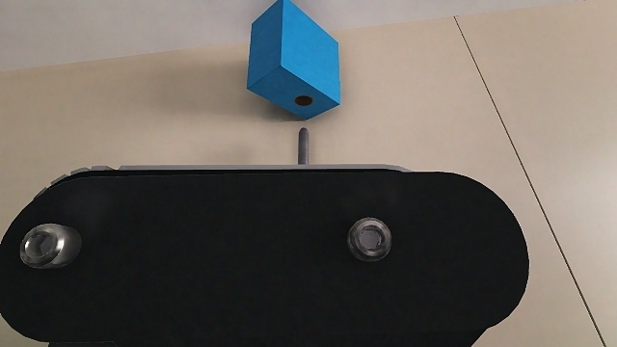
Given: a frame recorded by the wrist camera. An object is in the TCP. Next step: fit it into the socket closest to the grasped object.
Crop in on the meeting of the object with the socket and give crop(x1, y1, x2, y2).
crop(240, 70, 350, 180)
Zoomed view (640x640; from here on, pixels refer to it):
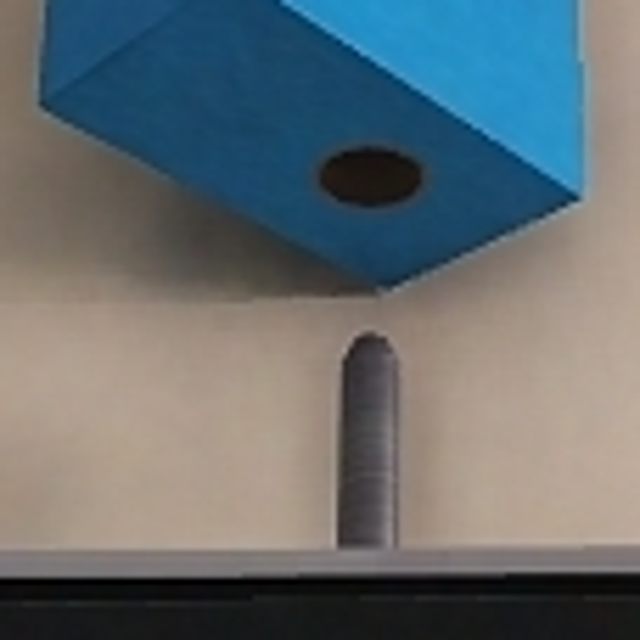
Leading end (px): (371, 342)
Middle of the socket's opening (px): (370, 178)
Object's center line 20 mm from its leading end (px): (369, 477)
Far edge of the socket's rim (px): (370, 205)
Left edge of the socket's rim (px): (319, 177)
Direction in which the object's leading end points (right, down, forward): [0.00, -0.90, 0.43]
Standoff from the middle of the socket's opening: 22.9 mm
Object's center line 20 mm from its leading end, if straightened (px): (370, 485)
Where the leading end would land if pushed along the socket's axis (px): (372, 189)
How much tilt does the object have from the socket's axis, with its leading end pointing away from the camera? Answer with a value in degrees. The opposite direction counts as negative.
6
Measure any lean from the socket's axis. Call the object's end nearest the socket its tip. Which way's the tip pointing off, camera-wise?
Away from the camera.
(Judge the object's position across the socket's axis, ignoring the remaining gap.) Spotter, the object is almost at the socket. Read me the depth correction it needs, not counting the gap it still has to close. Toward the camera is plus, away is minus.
+2.8 mm
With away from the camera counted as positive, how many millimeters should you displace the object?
-2.8 mm
